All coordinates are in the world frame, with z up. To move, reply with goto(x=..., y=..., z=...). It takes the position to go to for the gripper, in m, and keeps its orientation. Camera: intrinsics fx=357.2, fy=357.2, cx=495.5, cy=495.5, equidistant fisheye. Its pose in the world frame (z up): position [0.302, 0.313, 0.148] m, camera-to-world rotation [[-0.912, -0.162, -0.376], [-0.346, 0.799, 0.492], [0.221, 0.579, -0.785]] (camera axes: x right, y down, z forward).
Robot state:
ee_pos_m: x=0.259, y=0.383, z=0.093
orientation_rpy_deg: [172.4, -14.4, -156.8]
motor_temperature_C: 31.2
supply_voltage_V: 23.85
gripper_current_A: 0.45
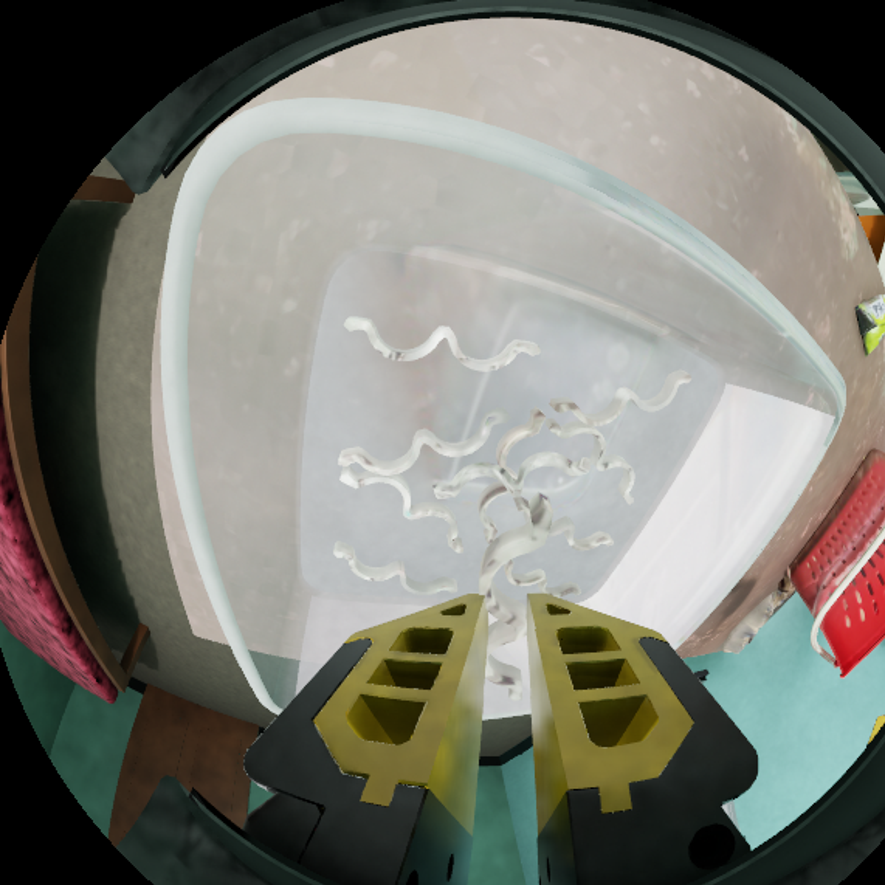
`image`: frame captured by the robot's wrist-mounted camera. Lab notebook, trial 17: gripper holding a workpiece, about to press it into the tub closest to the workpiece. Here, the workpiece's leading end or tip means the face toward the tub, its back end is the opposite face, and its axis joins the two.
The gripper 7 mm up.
goto(x=0.259, y=0.383, z=0.100)
